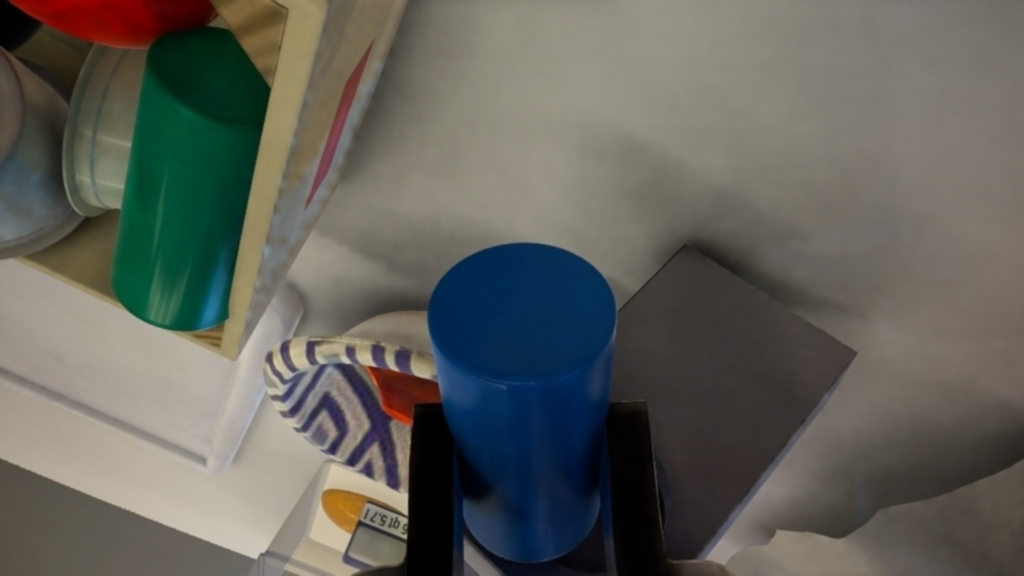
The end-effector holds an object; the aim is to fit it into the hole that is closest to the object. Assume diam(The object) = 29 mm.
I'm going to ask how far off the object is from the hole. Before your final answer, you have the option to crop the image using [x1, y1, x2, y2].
[310, 126, 760, 576]
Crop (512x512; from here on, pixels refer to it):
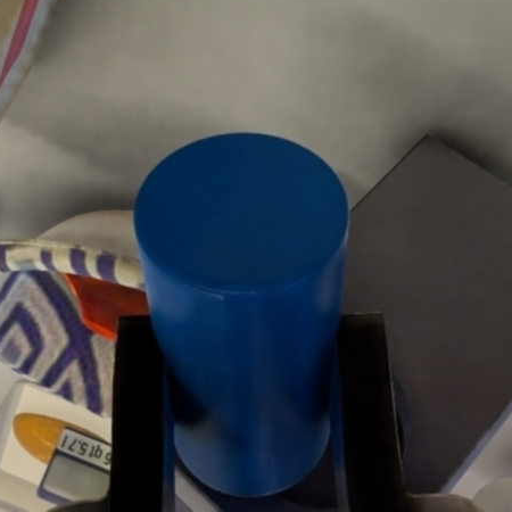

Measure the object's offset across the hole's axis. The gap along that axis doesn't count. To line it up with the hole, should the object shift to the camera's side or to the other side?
the other side

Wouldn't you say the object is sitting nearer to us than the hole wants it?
Yes

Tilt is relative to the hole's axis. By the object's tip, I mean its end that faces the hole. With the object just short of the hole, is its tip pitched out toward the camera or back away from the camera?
Out toward the camera

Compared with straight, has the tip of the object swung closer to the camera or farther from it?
closer

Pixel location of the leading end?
(250,421)

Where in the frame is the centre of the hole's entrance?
(320,416)

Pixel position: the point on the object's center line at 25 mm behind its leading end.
(247,347)

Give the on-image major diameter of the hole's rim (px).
180

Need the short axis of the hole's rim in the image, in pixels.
171

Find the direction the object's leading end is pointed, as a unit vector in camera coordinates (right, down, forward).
[0.04, 0.69, 0.73]

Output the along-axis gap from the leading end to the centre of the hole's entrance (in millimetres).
5.7

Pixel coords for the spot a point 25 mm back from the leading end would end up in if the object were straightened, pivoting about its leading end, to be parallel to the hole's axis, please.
(244,368)

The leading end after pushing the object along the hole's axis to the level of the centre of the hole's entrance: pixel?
(251,432)
